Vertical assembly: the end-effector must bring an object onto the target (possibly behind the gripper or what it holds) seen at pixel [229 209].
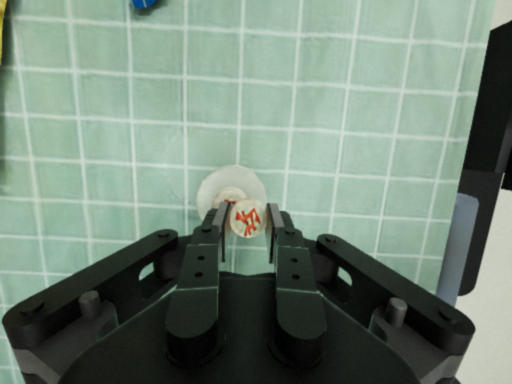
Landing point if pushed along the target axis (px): (248, 214)
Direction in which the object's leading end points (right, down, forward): [-0.03, -0.16, 0.99]
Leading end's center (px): (248, 215)
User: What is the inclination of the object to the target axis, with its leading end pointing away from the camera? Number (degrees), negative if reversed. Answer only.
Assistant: 2.1
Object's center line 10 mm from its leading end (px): (248, 219)
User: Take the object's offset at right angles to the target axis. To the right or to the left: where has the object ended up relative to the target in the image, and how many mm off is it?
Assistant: To the right, 13.7 mm
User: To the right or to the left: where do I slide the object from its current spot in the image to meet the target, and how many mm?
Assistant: To the left, 13.7 mm
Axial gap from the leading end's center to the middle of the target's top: 0.0026 m
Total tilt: 2.2 deg
